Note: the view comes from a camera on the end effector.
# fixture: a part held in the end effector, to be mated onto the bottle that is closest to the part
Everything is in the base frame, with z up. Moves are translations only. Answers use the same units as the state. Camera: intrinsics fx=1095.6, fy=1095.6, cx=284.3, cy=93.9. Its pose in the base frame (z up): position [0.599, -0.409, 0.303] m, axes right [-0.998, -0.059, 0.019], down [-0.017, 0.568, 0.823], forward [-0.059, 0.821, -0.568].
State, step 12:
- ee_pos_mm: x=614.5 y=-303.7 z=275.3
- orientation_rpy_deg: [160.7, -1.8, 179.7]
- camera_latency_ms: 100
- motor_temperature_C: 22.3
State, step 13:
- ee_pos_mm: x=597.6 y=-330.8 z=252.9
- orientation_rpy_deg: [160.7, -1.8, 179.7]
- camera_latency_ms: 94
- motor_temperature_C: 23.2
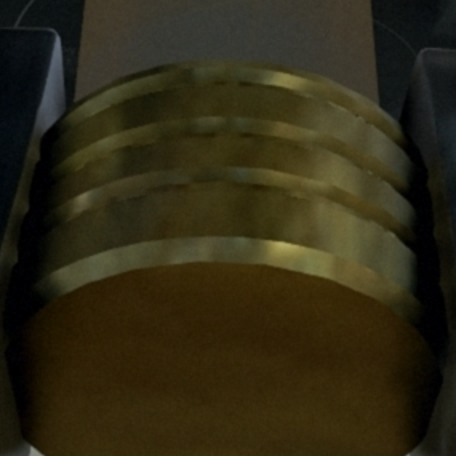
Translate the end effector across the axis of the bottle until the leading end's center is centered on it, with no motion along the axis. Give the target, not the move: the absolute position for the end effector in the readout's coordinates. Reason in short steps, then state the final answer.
Now at x=597.6 y=-330.8 z=252.9
Move by x=0.3 y=0.5 z=0.0
x: 597.6 + 0.3 = 597.9
y: -330.8 + 0.5 = -330.3
z: 252.9 + 0.0 = 252.9
=> x=597.9 y=-330.3 z=252.9
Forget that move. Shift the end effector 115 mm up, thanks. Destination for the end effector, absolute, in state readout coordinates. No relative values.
x=597.6 y=-330.8 z=367.9
